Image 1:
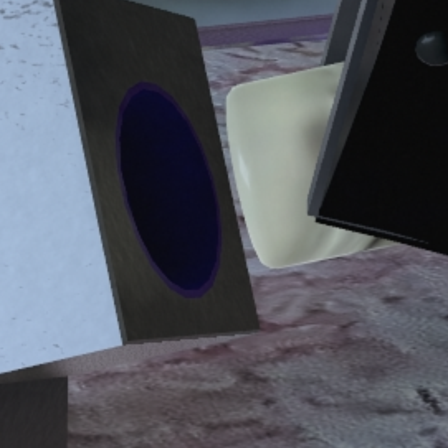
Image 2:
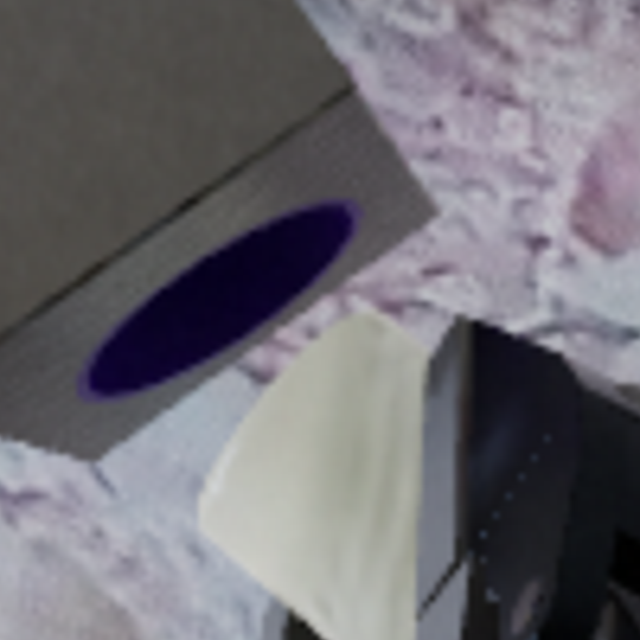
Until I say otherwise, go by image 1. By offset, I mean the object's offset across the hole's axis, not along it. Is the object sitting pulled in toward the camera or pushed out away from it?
Pulled in toward the camera, 1.3 mm.
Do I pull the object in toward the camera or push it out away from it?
Push it out away from the camera, 1.3 mm.
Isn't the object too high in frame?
No
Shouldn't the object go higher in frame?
Yes
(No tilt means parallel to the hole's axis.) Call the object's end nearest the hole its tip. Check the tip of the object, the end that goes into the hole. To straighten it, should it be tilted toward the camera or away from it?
Away from it
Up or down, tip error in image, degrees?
Up 3°
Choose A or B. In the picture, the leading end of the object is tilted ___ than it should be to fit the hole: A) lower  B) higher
B
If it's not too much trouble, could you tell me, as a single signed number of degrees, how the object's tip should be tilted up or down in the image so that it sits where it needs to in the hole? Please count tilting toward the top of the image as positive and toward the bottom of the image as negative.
-3°
